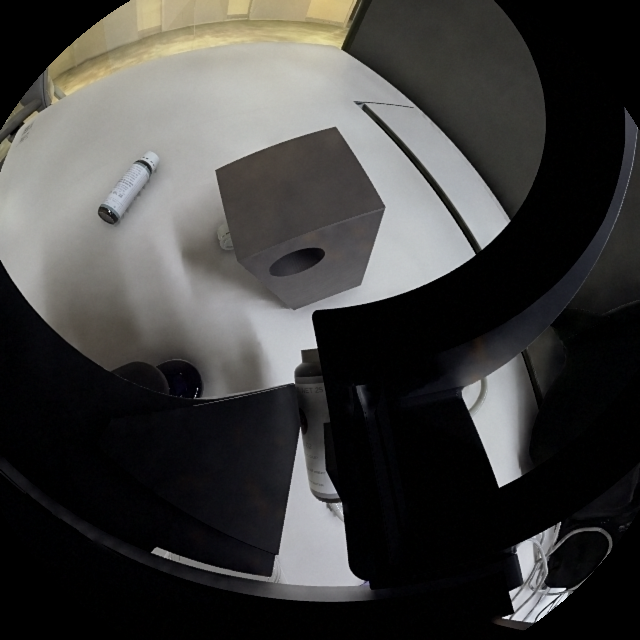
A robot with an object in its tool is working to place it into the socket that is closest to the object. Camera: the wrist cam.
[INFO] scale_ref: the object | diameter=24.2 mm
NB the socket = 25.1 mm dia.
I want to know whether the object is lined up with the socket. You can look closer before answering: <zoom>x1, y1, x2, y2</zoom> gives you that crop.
<zoom>160, 220, 490, 550</zoom>
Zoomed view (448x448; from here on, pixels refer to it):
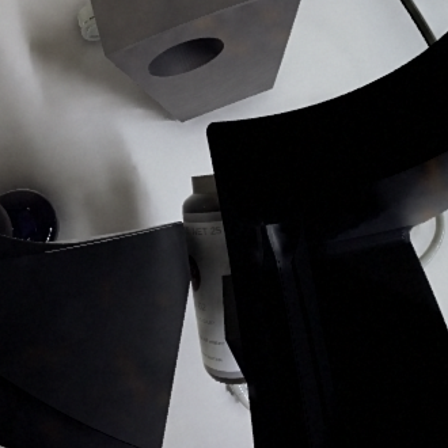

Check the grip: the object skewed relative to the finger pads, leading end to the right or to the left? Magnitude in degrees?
right, 2 degrees

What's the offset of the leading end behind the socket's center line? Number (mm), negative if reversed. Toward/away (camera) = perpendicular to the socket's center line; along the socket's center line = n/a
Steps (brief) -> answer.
Leading end at [216, 173], socket at [186, 58]
Gap along the axis ≈ 36.4 mm
Pushed straight in, it lands at [178, 71]
Its miss has a component of 9.5 px away from the viewer
Scale that way ≈ 1.08 px/mm
Offset = 9.5 / 1.08 = 8.8 mm
=> 8.8

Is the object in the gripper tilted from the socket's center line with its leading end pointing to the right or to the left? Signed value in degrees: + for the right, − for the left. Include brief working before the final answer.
Leading end at [216, 173]
50 mm back along its center line: [233, 320]
If it were straight, that would be at [268, 313]
The difference has a component of 35.6 px to the left
At about 3.02 px/mm, that's 35.6 / 3.02 = 11.8 mm
Its tail end leans asin(11.8 / 50) = 14° that way, so its leading end points to the right
=> 14
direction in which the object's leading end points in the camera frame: [-0.11, -0.99, 0.11]
